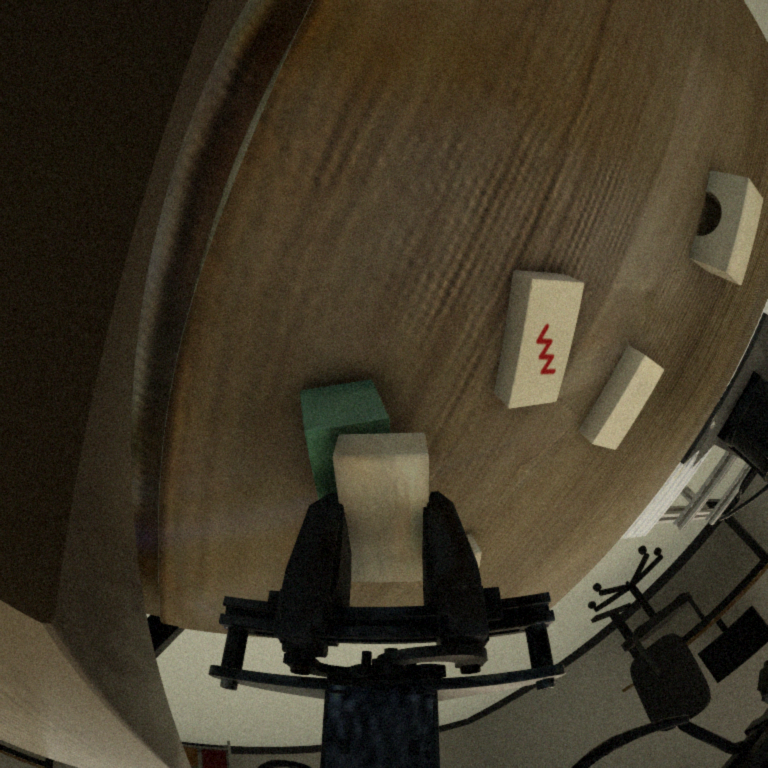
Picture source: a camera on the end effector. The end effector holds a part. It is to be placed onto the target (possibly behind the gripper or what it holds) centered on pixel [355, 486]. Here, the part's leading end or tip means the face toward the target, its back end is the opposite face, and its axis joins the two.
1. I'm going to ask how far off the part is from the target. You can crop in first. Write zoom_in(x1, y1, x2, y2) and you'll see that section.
zoom_in(260, 380, 480, 600)
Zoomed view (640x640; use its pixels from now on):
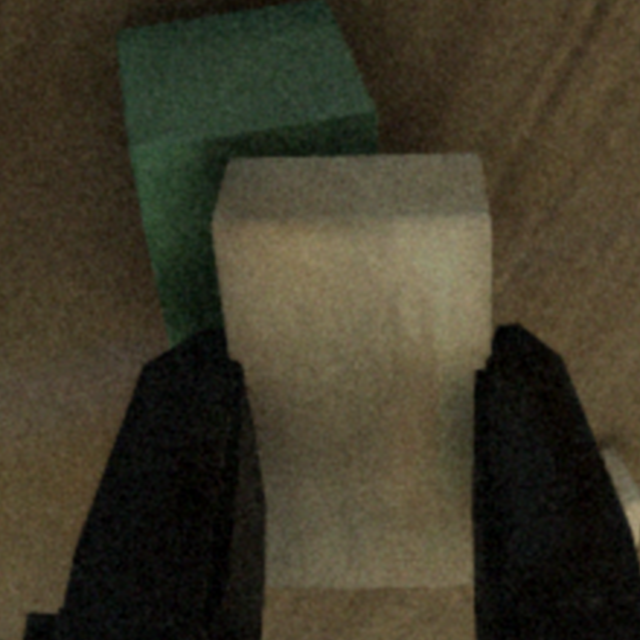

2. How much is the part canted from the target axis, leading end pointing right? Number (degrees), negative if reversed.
13

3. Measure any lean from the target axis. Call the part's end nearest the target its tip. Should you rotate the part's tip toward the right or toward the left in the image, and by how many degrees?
Toward the left, 13°

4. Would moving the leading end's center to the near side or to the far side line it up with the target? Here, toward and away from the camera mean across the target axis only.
near side

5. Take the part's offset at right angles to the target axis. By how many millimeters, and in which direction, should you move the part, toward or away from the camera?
1.9 mm toward the camera

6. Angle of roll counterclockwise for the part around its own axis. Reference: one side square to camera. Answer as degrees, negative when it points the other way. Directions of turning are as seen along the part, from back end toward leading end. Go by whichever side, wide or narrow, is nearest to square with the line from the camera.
4

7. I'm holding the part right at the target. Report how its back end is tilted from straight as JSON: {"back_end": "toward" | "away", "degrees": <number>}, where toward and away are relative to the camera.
{"back_end": "toward", "degrees": 12}

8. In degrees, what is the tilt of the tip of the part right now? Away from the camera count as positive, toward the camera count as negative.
+12°
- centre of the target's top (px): [276, 311]
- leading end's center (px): [367, 356]
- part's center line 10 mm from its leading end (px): [366, 406]
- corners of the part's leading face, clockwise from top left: [226, 156], [485, 147], [481, 510], [273, 515]
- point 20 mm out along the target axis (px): [307, 421]
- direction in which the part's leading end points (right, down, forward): [0.02, -0.35, 0.94]
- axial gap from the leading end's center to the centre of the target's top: 11.0 mm
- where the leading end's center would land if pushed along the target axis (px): [347, 299]
